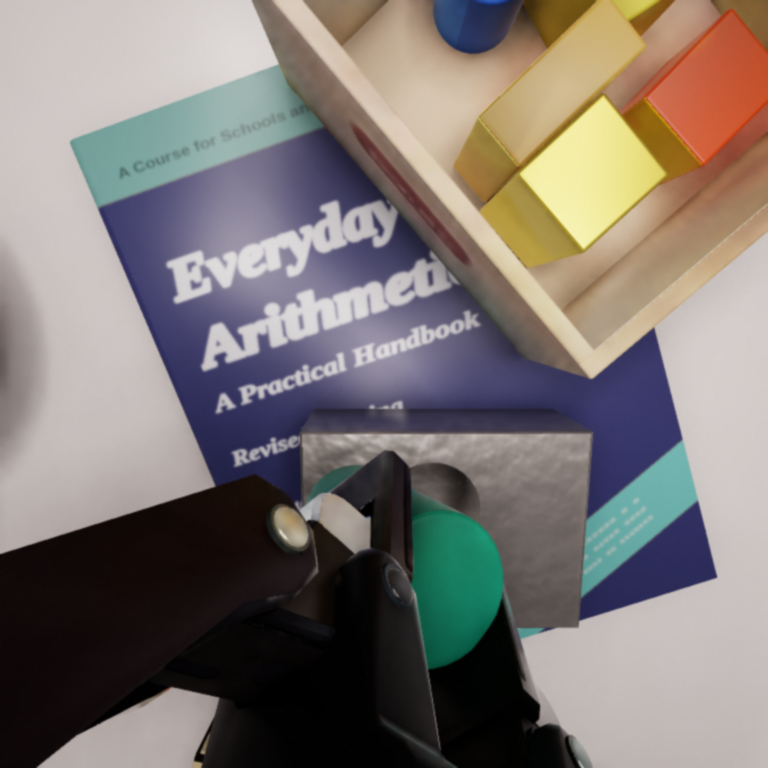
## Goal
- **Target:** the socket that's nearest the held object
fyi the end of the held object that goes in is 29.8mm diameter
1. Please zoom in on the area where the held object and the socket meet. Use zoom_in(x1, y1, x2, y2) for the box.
zoom_in(120, 318, 570, 768)
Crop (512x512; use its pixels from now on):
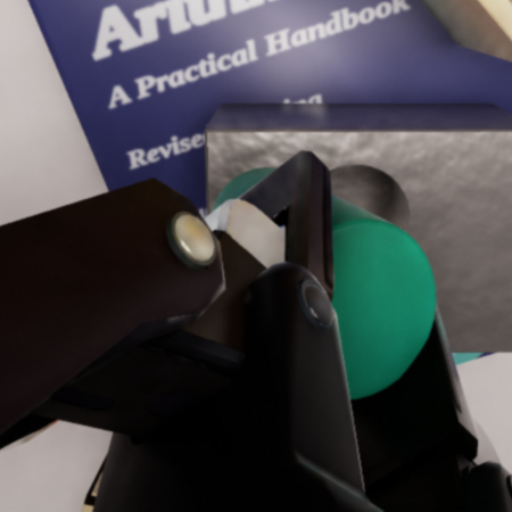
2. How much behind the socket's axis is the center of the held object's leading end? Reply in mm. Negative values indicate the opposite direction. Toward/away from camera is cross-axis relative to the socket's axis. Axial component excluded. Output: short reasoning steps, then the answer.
Leading end at (263, 221), socket at (354, 218)
Gap along the axis ≈ 7.0 mm
Pushed straight in, it lands at (264, 211)
Its miss has a component of 14.0 px toward the viewer
Scale that way ≈ 3.31 px/mm
Offset = 14.0 / 3.31 = 4.2 mm
Final answer: -4.2
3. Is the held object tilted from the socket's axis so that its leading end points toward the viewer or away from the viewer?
away
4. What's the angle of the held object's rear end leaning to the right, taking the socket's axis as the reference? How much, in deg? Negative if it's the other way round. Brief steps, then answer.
Leading end at (263, 221)
50 mm back along its center line: (336, 288)
If it were straight, that would be at (248, 341)
The difference has a component of 91.7 px to the right
At about 5.51 px/mm, that's 91.7 / 5.51 = 16.6 mm
Its rear end leans asin(16.6 / 50) = 19° that way, so its leading end points to the left
Final answer: 19
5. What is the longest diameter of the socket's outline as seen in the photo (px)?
112 px
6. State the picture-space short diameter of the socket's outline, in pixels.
105 px
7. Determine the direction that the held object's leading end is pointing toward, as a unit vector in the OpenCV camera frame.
[-0.34, 0.01, 0.94]
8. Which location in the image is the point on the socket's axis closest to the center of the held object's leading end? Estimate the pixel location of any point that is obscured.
(357, 229)
